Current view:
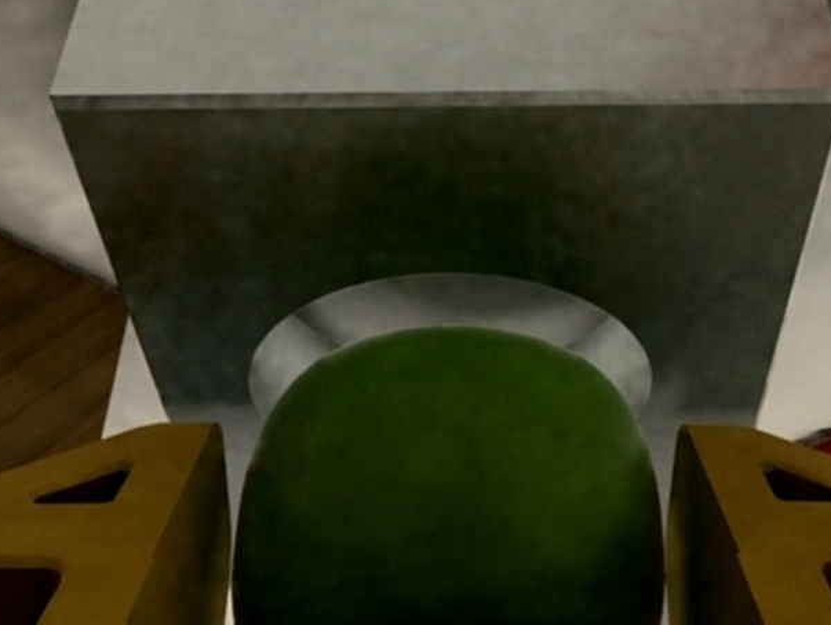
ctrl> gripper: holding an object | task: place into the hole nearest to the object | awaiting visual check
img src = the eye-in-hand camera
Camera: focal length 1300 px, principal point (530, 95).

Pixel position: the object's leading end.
(454, 410)
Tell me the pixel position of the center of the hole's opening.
(451, 391)
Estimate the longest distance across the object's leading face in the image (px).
350 px
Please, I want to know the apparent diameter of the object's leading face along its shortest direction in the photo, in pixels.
173 px
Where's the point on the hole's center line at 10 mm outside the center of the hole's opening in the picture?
(449, 511)
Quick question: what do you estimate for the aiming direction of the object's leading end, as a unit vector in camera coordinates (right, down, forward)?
[-0.02, -0.74, 0.67]
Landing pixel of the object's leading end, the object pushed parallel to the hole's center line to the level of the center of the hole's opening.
(454, 353)
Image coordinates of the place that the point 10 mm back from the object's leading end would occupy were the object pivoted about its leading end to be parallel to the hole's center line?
(451, 542)
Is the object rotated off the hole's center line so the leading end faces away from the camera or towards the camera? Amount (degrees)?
towards, 1 degree
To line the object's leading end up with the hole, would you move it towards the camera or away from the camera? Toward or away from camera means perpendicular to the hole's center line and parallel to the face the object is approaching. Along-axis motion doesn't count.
away
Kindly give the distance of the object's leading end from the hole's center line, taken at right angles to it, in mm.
5.4 mm
